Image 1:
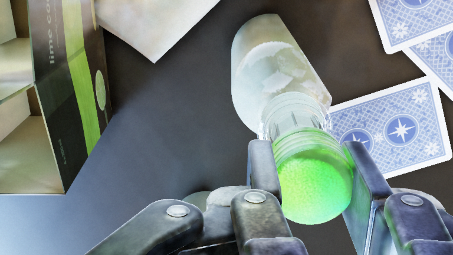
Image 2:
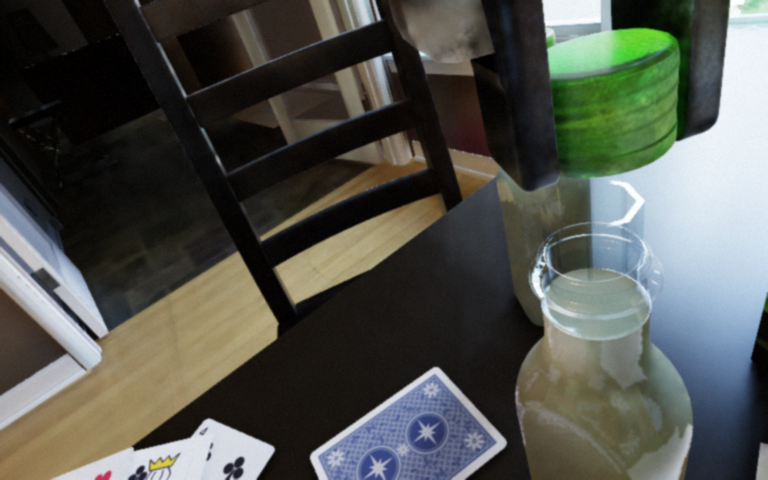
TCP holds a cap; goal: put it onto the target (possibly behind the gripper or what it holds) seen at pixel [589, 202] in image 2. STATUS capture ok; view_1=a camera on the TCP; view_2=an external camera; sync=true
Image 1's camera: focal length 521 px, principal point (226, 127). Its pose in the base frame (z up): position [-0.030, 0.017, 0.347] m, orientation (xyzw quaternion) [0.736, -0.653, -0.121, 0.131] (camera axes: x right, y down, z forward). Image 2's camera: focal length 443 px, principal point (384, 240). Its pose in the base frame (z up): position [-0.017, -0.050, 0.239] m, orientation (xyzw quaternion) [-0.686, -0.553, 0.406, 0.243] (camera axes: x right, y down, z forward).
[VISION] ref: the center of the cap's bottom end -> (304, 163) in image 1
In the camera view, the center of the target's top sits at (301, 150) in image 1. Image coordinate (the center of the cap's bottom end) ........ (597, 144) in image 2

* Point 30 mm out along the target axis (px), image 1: (314, 190)
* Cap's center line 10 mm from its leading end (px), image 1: (309, 177)
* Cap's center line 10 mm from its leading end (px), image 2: (595, 95)
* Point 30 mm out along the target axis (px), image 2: (584, 64)
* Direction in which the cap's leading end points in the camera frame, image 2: [0.30, 0.78, 0.54]
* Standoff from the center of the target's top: 14.5 mm
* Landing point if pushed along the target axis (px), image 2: (598, 205)
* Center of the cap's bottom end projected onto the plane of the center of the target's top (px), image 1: (298, 146)

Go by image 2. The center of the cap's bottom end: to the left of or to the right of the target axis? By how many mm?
1.8 mm right

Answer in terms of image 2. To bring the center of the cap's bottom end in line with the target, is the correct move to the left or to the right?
Left
